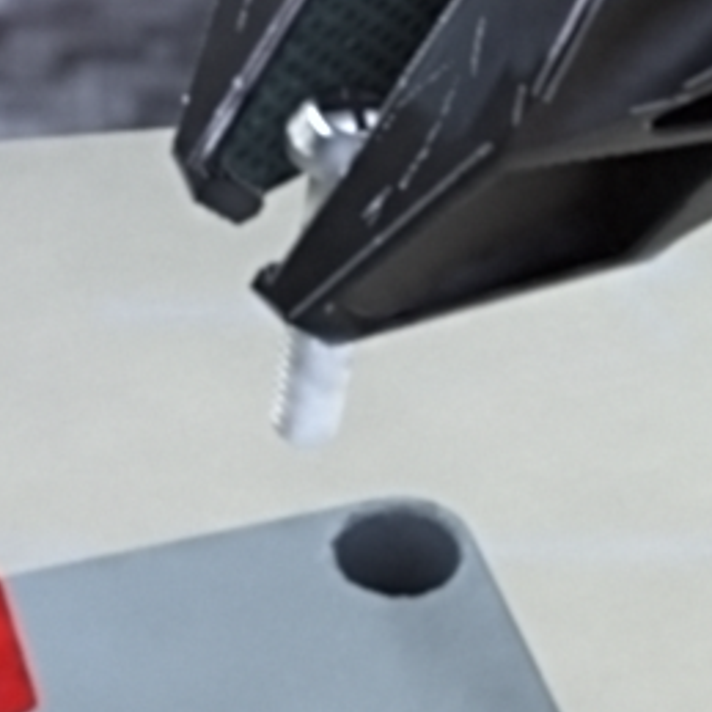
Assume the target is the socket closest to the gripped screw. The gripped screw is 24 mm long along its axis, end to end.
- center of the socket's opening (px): [398, 550]
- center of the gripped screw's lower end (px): [303, 430]
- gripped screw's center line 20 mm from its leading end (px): [346, 164]
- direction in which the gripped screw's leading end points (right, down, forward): [-0.20, 0.68, 0.70]
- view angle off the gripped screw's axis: 49°
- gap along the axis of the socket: 12.1 mm
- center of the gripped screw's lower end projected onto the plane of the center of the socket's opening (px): [305, 571]
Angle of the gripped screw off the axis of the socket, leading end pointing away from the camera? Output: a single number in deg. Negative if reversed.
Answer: -1
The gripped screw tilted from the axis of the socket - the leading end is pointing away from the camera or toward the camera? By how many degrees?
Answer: toward, 1°
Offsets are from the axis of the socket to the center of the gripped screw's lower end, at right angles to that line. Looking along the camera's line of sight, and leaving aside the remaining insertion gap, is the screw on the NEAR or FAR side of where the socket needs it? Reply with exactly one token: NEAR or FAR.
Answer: NEAR
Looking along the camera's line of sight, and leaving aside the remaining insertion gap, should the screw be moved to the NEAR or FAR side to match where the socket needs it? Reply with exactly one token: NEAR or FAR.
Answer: FAR
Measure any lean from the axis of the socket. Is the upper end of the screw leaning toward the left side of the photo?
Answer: No
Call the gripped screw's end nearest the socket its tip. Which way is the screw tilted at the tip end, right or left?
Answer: Left
